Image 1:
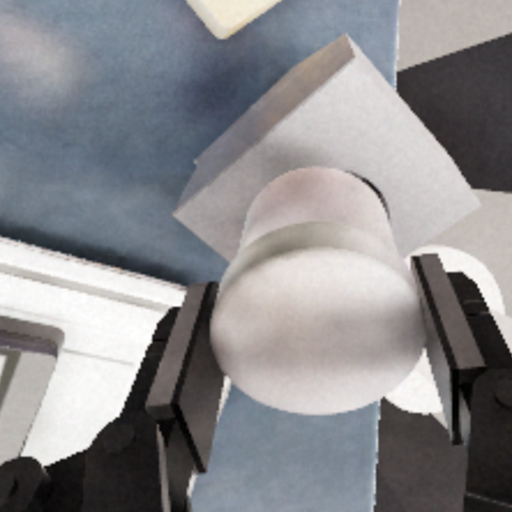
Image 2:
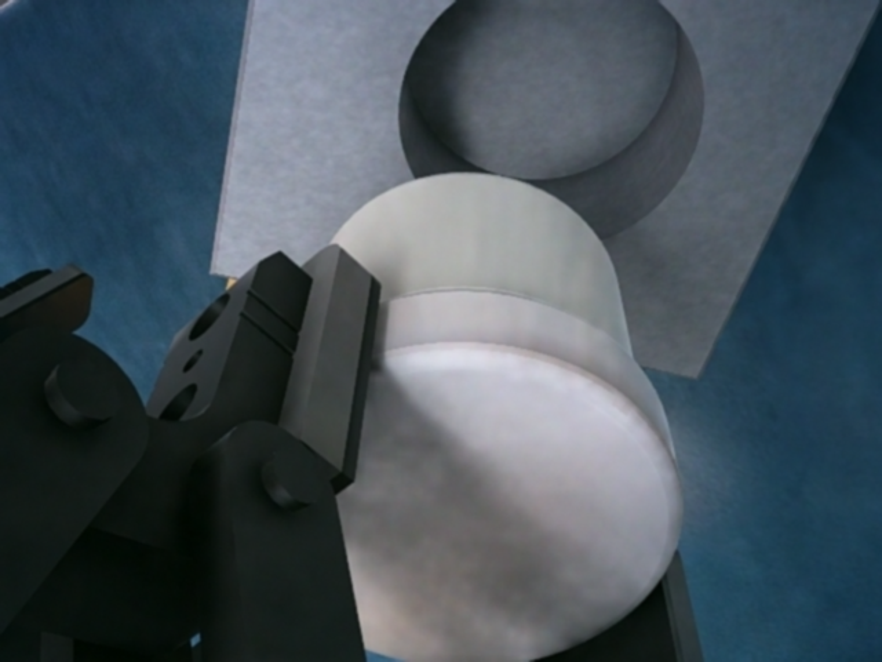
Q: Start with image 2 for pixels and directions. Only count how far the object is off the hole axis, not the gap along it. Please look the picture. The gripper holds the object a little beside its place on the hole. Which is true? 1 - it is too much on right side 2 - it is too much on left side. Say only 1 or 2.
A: 2
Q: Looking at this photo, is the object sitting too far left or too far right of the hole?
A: It's sitting too far left.
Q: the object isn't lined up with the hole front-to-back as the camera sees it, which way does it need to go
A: forward, toward the camera
